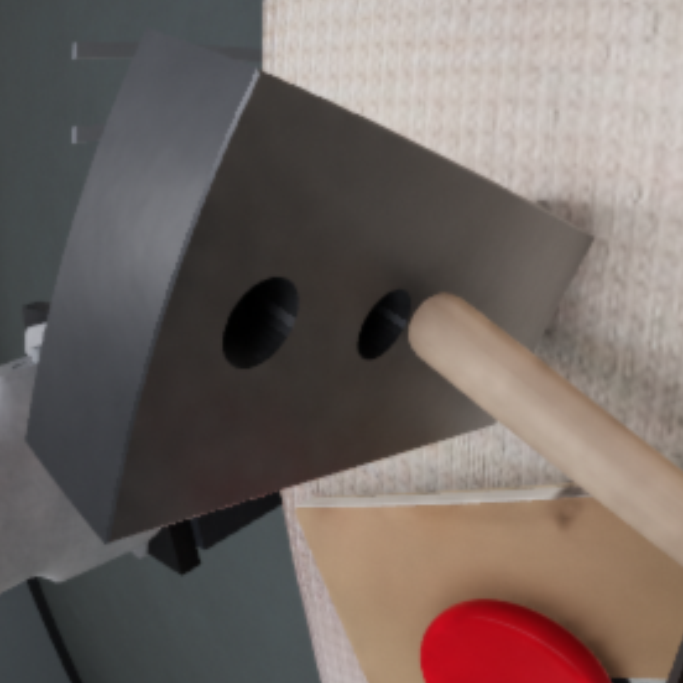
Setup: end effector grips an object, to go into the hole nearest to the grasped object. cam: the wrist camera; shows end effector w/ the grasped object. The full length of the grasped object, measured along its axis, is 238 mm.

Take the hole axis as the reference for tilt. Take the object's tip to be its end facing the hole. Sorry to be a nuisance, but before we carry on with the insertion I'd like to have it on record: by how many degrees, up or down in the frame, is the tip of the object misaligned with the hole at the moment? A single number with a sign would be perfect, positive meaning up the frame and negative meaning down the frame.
+5°
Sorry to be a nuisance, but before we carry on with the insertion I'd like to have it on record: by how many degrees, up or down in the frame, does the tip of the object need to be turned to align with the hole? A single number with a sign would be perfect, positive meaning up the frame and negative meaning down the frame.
-5°
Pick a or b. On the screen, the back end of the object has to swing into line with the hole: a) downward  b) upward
b
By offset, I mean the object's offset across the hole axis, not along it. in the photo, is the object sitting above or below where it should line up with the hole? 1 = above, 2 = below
1
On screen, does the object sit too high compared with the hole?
Yes
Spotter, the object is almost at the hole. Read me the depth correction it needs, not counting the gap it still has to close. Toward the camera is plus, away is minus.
+6 mm
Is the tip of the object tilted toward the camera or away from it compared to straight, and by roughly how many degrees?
Toward the camera, 5°
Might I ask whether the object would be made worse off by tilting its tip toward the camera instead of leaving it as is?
Yes
